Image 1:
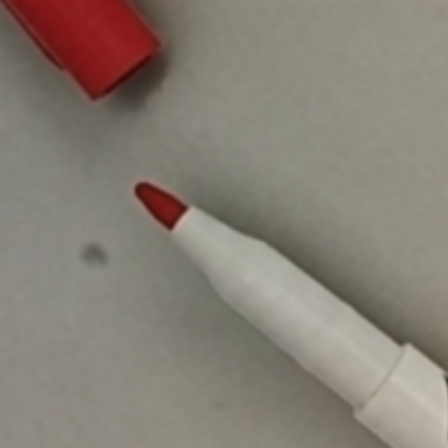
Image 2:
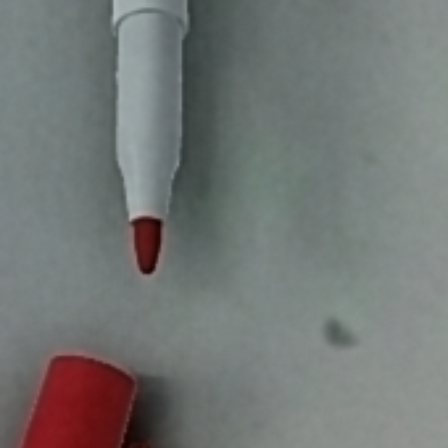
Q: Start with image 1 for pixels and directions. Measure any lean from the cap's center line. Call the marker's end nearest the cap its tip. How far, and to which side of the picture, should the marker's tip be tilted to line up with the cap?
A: 12° to the right
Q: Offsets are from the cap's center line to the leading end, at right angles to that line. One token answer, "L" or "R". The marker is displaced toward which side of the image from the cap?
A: L
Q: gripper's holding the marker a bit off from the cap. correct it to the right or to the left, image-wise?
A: to the right
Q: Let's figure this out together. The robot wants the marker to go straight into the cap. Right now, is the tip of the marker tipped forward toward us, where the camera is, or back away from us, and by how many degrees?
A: Back away from us, 8 degrees.
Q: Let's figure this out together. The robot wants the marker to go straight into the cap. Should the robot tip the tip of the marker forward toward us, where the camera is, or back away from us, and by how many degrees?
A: Forward toward us, 8 degrees.
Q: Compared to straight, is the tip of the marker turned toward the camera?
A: No
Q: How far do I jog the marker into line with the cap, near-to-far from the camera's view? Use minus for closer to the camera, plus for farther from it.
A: +4 mm
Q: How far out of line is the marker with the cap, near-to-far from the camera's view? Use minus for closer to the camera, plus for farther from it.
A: -4 mm
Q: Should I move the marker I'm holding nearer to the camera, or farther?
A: I should move it farther.
